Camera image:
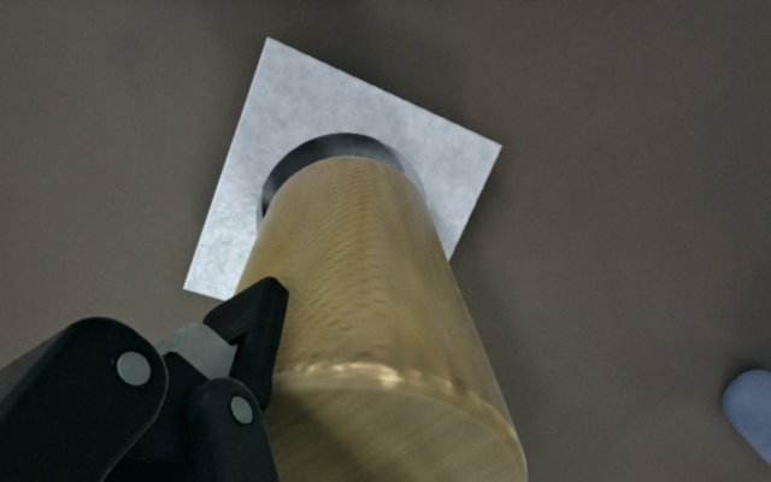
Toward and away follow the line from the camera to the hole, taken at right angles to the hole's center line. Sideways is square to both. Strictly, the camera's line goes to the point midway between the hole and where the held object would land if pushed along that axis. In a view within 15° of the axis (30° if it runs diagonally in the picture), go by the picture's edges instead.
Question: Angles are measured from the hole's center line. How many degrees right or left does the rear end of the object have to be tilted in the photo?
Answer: 10° right.
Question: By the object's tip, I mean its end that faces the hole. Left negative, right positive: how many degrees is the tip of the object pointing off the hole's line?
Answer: 10°
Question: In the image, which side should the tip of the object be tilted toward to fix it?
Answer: Left
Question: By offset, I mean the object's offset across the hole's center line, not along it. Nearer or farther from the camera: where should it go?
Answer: nearer
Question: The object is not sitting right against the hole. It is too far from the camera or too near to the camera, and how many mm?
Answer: Too far from the camera, by 4.6 mm.
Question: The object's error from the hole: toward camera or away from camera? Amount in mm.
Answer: Away from camera, 4.6 mm.
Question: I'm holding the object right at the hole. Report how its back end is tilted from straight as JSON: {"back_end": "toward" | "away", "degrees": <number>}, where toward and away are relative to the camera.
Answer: {"back_end": "away", "degrees": 8}
